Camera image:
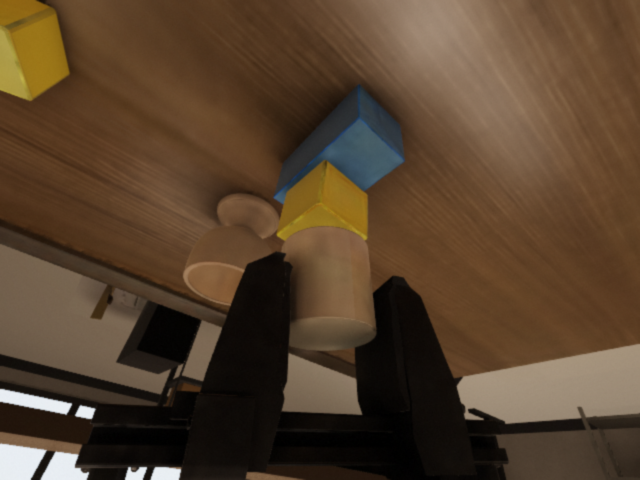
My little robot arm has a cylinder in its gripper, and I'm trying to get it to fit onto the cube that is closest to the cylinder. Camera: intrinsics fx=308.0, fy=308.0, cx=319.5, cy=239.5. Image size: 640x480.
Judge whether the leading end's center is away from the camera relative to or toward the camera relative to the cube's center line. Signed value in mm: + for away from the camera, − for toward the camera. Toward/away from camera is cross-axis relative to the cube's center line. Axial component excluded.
-17
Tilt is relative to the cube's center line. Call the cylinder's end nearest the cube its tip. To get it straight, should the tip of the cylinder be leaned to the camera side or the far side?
Lean it 5° to the far side.
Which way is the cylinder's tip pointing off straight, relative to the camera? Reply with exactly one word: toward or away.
toward
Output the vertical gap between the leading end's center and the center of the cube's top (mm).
21
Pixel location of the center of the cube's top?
[321, 237]
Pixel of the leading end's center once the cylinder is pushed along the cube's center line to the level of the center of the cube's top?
[329, 209]
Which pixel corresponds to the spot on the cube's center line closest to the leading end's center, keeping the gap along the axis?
[316, 277]
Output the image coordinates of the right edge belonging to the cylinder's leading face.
[367, 252]
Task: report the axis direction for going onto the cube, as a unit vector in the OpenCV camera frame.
[0.09, -0.76, 0.64]
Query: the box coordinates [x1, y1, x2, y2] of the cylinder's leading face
[281, 225, 367, 272]
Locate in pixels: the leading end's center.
[324, 251]
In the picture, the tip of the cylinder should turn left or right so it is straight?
right
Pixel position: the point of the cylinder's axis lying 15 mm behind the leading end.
[325, 290]
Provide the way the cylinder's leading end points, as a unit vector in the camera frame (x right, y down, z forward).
[0.00, -0.82, 0.58]
